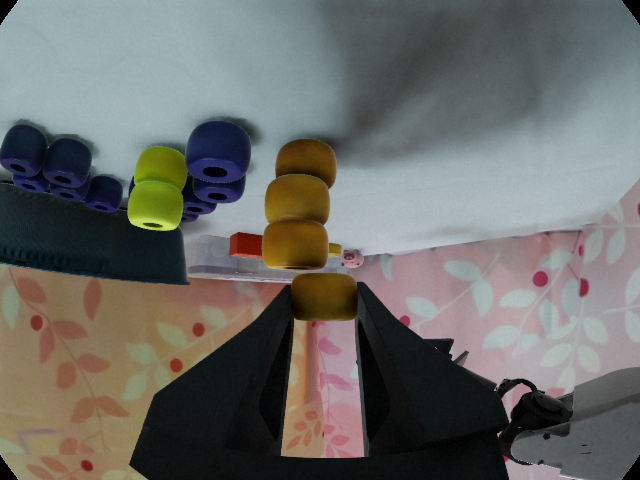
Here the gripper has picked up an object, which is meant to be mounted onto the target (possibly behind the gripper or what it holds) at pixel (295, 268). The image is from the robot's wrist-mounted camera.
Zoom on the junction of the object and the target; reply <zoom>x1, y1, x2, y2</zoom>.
<zoom>210, 170, 400, 360</zoom>
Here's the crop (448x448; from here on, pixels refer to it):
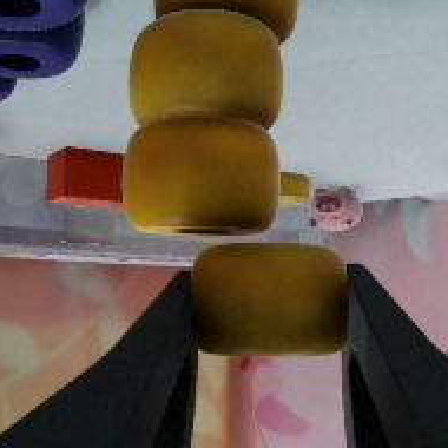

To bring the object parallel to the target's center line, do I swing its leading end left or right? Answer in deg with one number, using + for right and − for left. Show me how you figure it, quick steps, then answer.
Leading end at [270, 249]
10 mm back along its center line: [270, 306]
If it were straight, that would be at [270, 306]
The difference has a component of 0.8 px left
At about 5.66 px/mm, that's 0.8 / 5.66 = 0.1 mm
Its tail end leans asin(0.1 / 10) = 1° that way, so its leading end points right
Answer: -1

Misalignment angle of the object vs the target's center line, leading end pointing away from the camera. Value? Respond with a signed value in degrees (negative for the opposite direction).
+4

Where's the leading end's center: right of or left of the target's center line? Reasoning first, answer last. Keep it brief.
Leading end at [270, 249], target at [200, 232]
Gap along the axis ≈ 3.2 mm
Pushed straight on, it lands at [270, 231]
Its miss has a component of 69.5 px right
Scale that way ≈ 5.59 px/mm
Offset = 69.5 / 5.59 = 12.4 mm
Answer: Right
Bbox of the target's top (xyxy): [131, 225, 270, 237]
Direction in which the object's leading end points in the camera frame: [0.01, -0.97, 0.25]
